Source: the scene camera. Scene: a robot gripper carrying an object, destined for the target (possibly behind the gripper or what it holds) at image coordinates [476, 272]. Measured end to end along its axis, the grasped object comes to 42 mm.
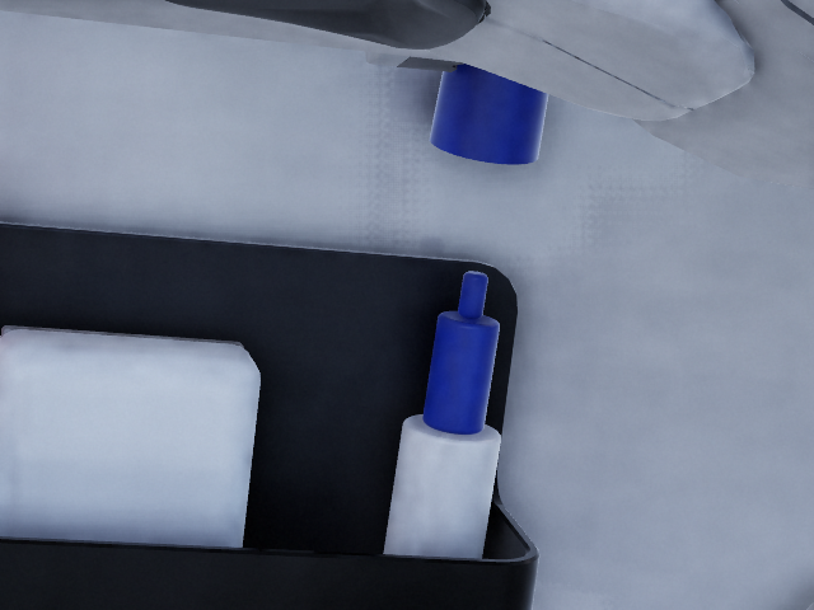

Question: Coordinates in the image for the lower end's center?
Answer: (483, 148)
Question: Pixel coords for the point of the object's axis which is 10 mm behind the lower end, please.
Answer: (493, 91)
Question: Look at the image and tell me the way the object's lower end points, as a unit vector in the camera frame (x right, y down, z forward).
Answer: [-0.16, 0.93, 0.32]
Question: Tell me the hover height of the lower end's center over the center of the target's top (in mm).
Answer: 22 mm
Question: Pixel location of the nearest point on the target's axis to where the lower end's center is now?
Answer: (493, 148)
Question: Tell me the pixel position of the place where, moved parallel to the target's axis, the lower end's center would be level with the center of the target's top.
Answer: (467, 272)
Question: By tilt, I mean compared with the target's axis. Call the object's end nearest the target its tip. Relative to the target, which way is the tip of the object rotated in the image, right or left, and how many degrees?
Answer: Left, 3 degrees
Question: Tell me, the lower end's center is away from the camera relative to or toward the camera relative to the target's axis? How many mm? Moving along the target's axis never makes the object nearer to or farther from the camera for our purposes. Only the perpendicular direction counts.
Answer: 0 mm
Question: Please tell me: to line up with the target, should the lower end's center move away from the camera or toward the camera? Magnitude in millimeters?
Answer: 0 mm
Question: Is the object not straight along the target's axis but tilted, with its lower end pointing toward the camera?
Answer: No
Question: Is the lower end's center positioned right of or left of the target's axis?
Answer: Left
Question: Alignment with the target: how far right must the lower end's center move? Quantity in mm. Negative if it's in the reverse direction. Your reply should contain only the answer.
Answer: 2
